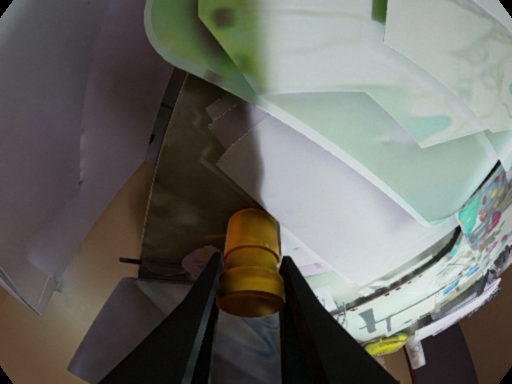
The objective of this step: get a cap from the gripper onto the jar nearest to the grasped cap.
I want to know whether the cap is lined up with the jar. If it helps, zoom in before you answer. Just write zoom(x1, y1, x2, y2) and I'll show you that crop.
zoom(200, 230, 310, 340)
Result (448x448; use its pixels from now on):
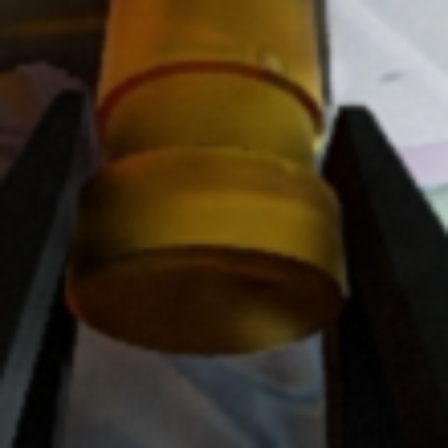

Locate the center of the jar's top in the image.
[208, 205]

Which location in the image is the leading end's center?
[207, 219]

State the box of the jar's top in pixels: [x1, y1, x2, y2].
[99, 144, 318, 254]

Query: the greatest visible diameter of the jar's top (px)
219 px

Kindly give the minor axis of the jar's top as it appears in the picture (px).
109 px

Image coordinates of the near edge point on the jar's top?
[209, 143]

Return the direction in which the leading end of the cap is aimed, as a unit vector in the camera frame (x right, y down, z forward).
[0.00, -0.58, 0.82]

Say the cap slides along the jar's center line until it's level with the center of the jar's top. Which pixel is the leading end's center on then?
[207, 195]

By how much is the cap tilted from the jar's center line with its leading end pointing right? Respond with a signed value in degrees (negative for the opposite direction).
0.1

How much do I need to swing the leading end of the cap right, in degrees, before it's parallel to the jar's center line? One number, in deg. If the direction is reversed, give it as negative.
-0.1

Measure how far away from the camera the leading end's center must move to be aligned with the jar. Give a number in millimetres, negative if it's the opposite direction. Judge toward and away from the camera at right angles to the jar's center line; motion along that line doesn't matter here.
2.2

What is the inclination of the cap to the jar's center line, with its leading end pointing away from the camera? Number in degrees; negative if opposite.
0.2
